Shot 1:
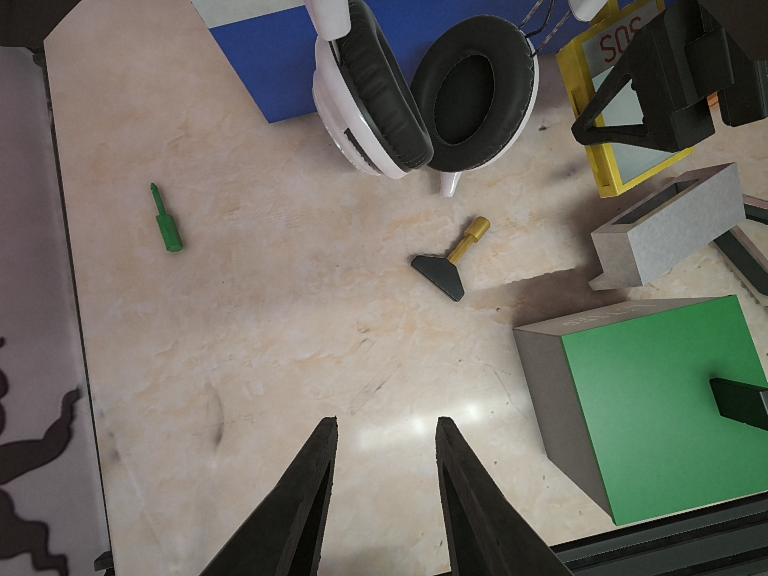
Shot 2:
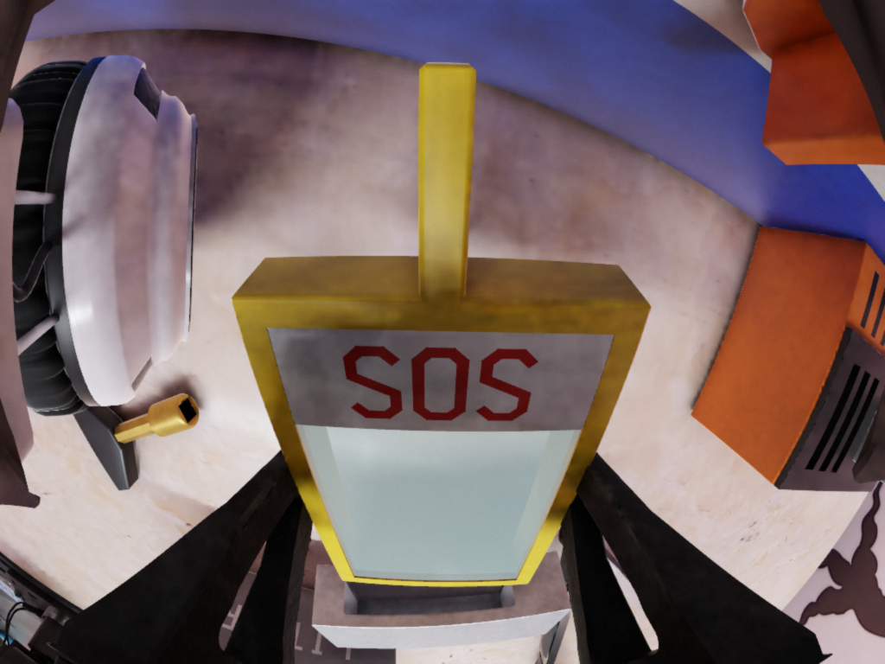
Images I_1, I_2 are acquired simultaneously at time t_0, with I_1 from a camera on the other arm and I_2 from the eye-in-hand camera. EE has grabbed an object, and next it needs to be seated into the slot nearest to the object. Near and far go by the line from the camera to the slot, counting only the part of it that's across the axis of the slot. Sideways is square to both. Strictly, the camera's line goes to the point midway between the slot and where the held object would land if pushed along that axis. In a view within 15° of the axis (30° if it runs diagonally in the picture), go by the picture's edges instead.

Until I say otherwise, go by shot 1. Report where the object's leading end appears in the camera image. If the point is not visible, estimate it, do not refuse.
[645, 175]
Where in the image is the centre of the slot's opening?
[654, 202]
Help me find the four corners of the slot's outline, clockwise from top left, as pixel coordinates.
[609, 224], [675, 182], [702, 177], [632, 223]
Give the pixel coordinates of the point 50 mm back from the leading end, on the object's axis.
[630, 116]
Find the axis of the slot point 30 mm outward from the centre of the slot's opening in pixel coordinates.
[646, 168]
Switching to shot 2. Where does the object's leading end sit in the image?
[435, 568]
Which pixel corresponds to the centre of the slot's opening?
[428, 595]
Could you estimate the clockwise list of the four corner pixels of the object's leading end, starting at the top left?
[346, 544], [525, 548], [529, 584], [340, 581]
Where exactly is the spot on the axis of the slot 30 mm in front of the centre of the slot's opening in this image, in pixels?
[427, 571]
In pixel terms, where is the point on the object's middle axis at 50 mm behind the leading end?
[436, 502]
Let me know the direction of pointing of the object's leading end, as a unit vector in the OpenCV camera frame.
[-0.02, 0.82, 0.57]
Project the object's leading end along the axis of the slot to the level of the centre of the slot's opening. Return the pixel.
[435, 586]
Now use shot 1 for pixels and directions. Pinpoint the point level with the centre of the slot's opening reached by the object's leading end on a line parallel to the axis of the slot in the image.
[652, 200]
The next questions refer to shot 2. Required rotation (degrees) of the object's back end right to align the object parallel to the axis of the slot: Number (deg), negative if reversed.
-1
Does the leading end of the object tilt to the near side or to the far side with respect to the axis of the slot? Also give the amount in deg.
Near side, 1°
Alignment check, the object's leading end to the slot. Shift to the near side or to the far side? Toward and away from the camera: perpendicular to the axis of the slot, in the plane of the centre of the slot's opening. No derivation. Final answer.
Near side
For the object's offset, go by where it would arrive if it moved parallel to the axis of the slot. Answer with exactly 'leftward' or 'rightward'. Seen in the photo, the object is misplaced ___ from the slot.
rightward
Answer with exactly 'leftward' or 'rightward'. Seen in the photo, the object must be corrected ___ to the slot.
leftward
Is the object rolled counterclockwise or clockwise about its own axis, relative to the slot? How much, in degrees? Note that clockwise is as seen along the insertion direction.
Clockwise, 4°
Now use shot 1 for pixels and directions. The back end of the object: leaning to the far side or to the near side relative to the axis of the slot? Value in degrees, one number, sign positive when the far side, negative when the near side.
+1
